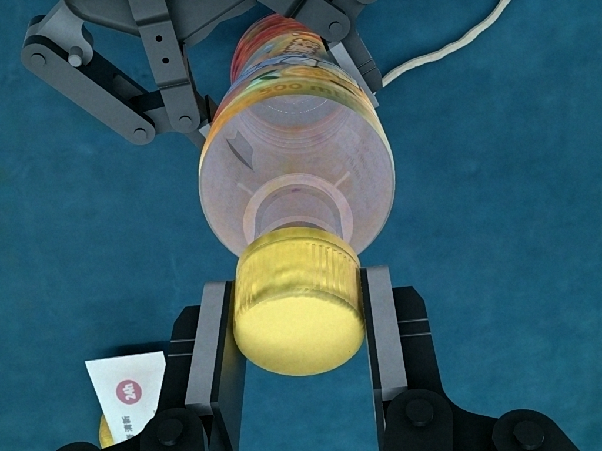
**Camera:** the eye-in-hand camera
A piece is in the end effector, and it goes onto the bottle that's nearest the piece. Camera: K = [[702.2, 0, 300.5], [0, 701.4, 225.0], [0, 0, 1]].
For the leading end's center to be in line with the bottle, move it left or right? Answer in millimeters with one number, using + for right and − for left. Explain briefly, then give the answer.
Leading end at [298, 274], bottle at [298, 257]
Gap along the axis ≈ 16.7 mm
Pushed straight on, it lands at [298, 243]
Its miss has a component of 0.3 px left
Scale that way ≈ 3.72 px/mm
Offset = 0.3 / 3.72 = 0.1 mm
Answer: 0.1
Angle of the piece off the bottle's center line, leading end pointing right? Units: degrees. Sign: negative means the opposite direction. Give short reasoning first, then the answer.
Leading end at [298, 274]
20 mm back along its center line: [299, 336]
If it were straight, that would be at [298, 319]
The difference has a component of 0.5 px right
At about 4.5 px/mm, that's 0.5 / 4.5 = 0.1 mm
Its back end leans asin(0.1 / 20) = 0° that way
Answer: 0
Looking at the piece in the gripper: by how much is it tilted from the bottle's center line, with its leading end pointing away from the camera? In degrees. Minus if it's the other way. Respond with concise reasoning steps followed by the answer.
Leading end at [298, 274]
20 mm back along its center line: [299, 336]
If it were straight, that would be at [298, 319]
The difference has a component of 18.3 px away from the camera
At about 3.75 px/mm, that's 18.3 / 3.75 = 4.9 mm
Its back end leans asin(4.9 / 20) = 14° that way, so its leading end points towards the camera
Answer: -14
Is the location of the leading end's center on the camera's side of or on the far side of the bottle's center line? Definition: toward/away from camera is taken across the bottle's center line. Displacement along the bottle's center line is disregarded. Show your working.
Leading end at [298, 274], bottle at [298, 257]
Gap along the axis ≈ 16.7 mm
Pushed straight on, it lands at [298, 243]
Its miss has a component of 14.8 px towards the camera
Scale that way ≈ 3.28 px/mm
Offset = 14.8 / 3.28 = 4.5 mm
Answer: Camera's side
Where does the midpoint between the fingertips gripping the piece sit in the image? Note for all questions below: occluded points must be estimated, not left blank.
[301, 318]
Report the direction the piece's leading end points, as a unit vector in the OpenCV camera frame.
[-0.01, -0.64, 0.76]
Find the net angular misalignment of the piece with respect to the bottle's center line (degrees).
14 degrees
